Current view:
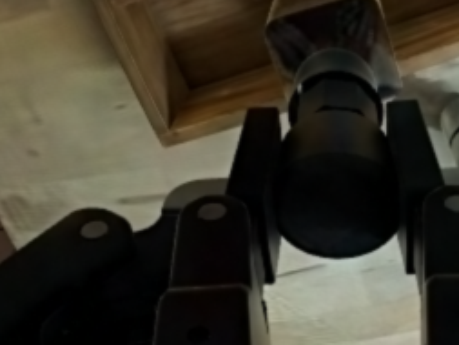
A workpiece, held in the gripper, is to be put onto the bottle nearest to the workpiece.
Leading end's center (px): [336, 159]
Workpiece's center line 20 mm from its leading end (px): [337, 211]
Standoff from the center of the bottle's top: 9.7 mm
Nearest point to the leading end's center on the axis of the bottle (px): [337, 165]
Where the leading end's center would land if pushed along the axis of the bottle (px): [335, 138]
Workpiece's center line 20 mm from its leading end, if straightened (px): [337, 211]
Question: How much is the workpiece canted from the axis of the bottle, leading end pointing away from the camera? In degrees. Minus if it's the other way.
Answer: 0
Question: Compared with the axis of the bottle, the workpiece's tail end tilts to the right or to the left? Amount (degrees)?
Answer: 0°
